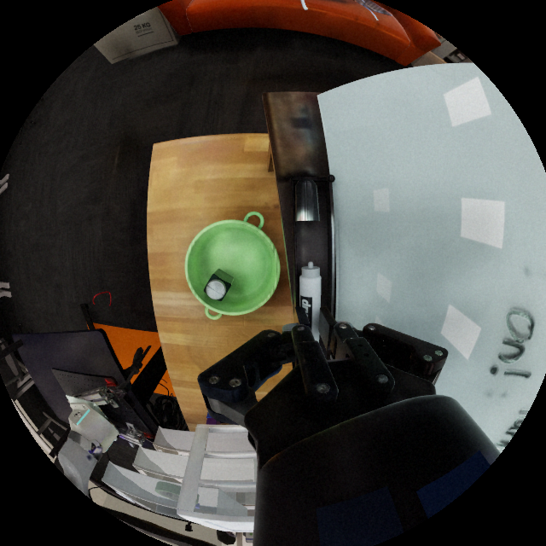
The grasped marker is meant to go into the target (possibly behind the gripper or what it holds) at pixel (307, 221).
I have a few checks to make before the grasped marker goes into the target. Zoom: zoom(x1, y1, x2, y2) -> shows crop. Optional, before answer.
zoom(250, 190, 380, 320)
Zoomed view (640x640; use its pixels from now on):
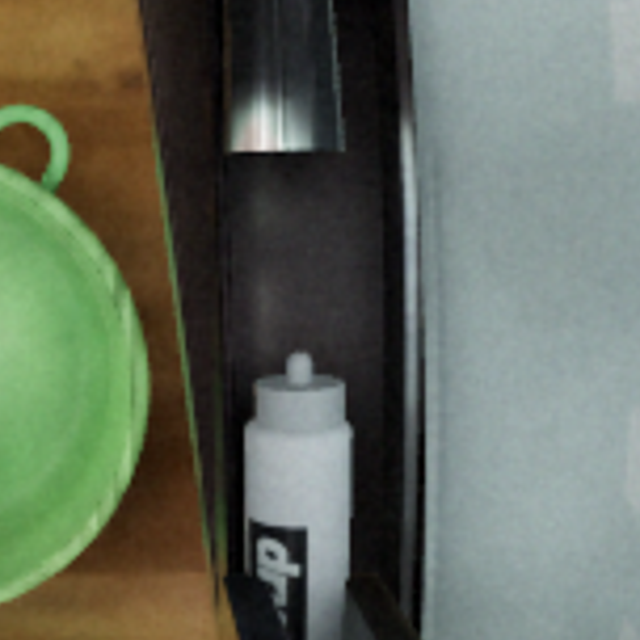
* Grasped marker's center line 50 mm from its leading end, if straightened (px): (297, 637)
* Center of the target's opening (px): (284, 152)
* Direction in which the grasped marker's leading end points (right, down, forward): [-0.05, -0.98, -0.21]
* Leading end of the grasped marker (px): (299, 351)
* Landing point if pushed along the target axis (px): (294, 151)
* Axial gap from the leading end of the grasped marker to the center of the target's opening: 32.0 mm
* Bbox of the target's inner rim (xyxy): [235, 149, 334, 154]
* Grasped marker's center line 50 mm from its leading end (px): (298, 636)
